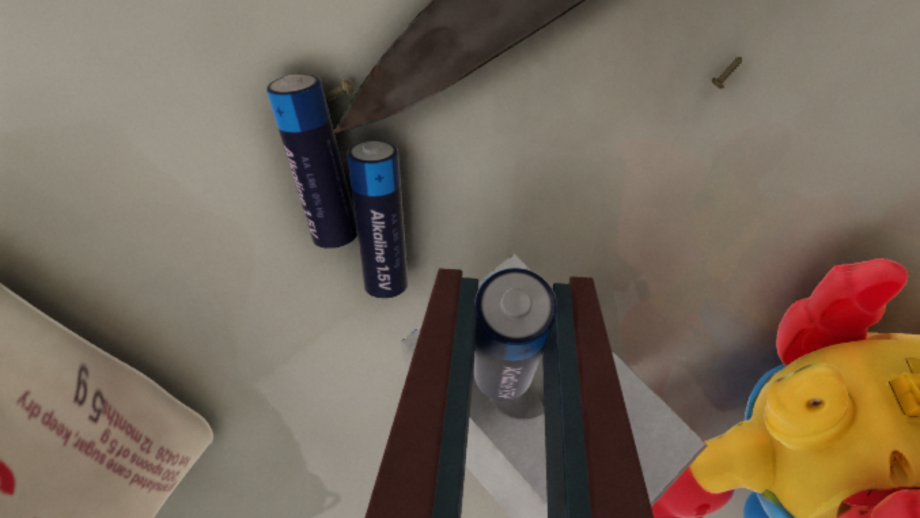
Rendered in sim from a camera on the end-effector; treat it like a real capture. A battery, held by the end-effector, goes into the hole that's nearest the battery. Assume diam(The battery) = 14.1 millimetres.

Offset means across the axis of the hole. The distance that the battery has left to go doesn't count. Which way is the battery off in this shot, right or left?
It's off to the left.
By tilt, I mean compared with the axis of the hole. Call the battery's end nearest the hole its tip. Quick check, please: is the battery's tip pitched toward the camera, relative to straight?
No
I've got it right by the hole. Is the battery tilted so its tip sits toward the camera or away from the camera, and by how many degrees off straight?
Tip away from the camera, 6°
